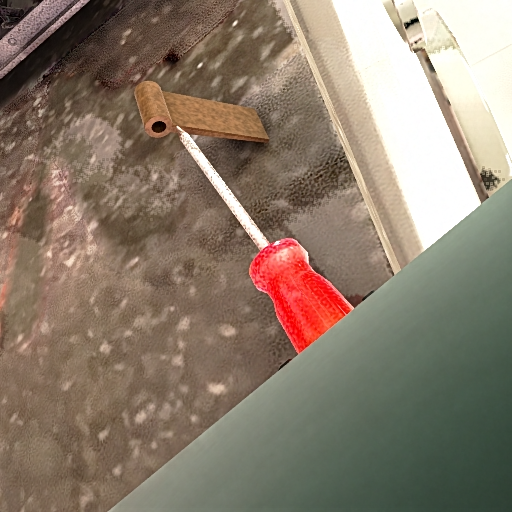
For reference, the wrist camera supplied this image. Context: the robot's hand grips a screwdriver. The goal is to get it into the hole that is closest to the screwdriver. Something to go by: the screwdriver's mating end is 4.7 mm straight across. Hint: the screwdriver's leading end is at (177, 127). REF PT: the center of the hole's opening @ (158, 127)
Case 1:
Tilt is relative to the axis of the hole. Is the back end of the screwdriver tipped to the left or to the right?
right
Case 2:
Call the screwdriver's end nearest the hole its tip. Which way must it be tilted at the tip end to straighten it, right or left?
right
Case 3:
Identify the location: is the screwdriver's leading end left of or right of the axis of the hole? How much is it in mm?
8.4 mm right
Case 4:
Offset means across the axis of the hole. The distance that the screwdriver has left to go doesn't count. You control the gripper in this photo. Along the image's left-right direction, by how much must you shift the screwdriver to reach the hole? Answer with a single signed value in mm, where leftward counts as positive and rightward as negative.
+8.4 mm
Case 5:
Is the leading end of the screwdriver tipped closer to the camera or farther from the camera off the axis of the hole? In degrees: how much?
3° farther
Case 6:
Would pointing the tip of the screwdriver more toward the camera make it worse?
No
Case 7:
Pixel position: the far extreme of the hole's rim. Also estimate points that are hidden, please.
(160, 132)
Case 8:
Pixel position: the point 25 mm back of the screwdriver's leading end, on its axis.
(199, 157)
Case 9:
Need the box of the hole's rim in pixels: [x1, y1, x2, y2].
[151, 121, 166, 132]
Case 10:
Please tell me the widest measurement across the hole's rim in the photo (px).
15
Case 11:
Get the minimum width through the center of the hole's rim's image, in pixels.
11
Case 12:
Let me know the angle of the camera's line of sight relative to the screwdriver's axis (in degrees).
42
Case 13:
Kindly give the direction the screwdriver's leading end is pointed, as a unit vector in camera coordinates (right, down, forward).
[-0.50, -0.71, 0.51]
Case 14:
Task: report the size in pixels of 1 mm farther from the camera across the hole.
1.6
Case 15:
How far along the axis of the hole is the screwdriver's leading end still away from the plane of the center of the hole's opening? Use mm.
1.4 mm
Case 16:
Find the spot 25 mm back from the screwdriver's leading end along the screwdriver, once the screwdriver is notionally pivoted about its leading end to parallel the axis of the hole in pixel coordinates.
(189, 163)
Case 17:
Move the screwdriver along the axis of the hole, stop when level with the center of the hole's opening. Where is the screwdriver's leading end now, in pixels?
(176, 125)
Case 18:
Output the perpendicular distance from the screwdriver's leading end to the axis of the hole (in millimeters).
8.6
